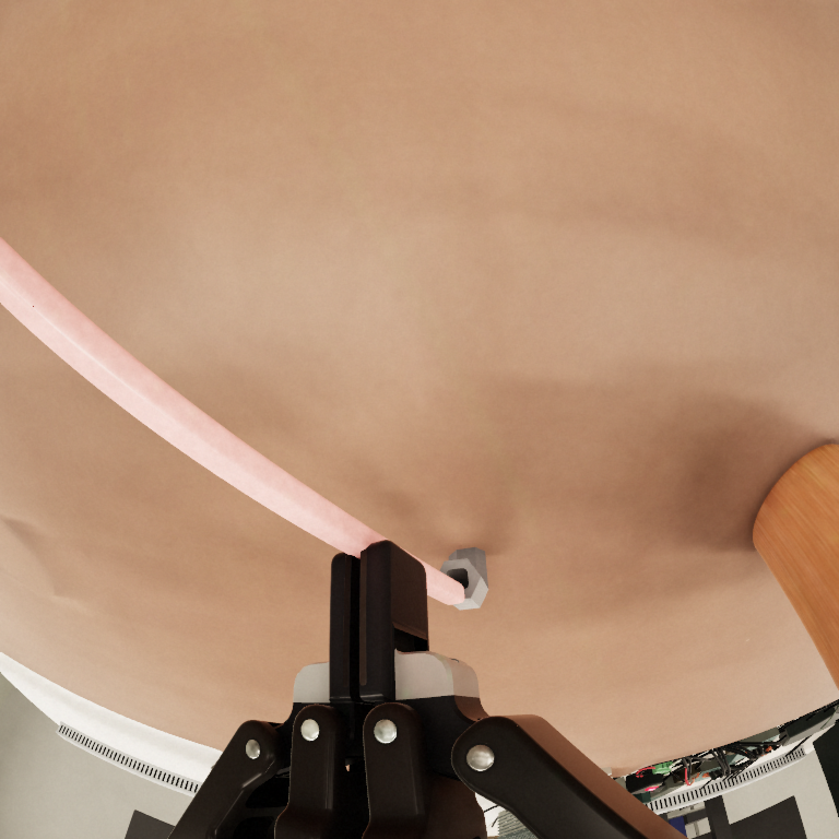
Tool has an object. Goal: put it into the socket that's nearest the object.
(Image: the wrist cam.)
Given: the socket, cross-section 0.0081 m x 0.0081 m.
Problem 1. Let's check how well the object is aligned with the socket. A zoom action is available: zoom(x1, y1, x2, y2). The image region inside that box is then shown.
zoom(400, 550, 510, 660)
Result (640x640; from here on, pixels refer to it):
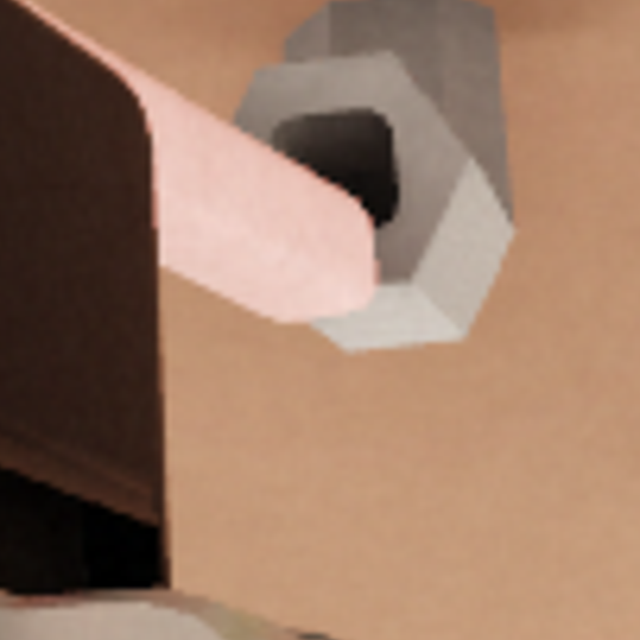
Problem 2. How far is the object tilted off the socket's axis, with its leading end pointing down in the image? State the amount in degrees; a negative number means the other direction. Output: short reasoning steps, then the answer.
Leading end at [330, 267]
10 mm back along its center line: [266, 233]
If it were straight, that would be at [305, 245]
The difference has a component of 14.2 px up in the image
At about 16.53 px/mm, that's 14.2 / 16.53 = 0.9 mm
Its rear end leans asin(0.9 / 10) = 5° that way, so its leading end points down in the image
Answer: 5
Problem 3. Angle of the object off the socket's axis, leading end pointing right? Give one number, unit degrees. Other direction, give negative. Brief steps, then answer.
Leading end at [330, 267]
10 mm back along its center line: [266, 233]
If it were straight, that would be at [305, 245]
The difference has a component of 39.5 px left
At about 16.94 px/mm, that's 39.5 / 16.94 = 2.3 mm
Its rear end leans asin(2.3 / 10) = 13° that way, so its leading end points right
Answer: 13
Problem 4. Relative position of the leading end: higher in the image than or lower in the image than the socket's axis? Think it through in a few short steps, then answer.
Leading end at [330, 267], socket at [333, 173]
Gap along the axis ≈ 1.3 mm
Pushed straight in, it lands at [333, 270]
Its miss has a component of 97.2 px down in the image
Scale that way ≈ 15.38 px/mm
Offset = 97.2 / 15.38 = 6.3 mm
Answer: lower
